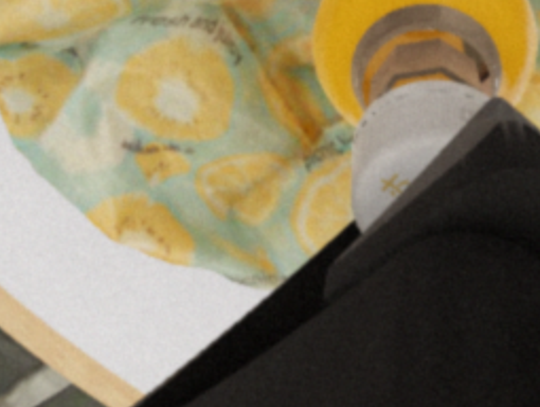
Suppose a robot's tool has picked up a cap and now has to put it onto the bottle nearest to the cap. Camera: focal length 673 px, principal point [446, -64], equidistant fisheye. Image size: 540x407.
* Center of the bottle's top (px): [428, 122]
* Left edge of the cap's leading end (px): [352, 152]
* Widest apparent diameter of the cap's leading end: 160 px
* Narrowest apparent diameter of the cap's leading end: 131 px
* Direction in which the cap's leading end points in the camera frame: [-0.07, -0.27, 0.96]
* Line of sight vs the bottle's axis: 28°
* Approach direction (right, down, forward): [-0.05, -0.22, 0.97]
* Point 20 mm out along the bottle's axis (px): [431, 173]
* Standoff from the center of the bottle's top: 10.5 mm
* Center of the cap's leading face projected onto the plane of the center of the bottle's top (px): [431, 123]
